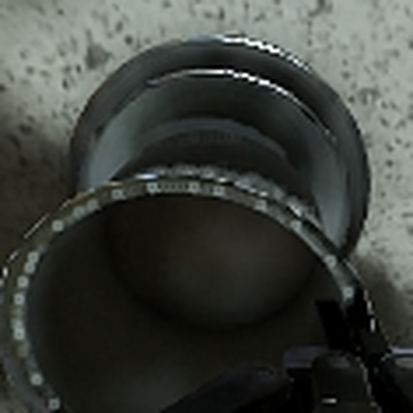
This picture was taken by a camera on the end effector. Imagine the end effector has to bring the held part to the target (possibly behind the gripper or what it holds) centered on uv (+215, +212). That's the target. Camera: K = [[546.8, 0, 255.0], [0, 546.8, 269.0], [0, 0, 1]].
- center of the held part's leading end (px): (211, 238)
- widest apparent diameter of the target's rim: 262 px
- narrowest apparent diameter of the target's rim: 241 px
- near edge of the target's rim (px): (238, 79)
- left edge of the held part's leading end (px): (104, 218)
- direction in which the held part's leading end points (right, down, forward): [0.02, -0.46, 0.89]
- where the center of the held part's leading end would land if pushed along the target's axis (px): (213, 232)
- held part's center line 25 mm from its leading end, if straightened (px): (207, 267)
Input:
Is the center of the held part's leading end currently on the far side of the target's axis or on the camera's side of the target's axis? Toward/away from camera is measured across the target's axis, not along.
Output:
far side
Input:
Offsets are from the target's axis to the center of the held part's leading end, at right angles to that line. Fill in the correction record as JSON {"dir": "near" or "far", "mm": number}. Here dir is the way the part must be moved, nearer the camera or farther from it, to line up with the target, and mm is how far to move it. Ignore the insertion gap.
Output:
{"dir": "near", "mm": 9}
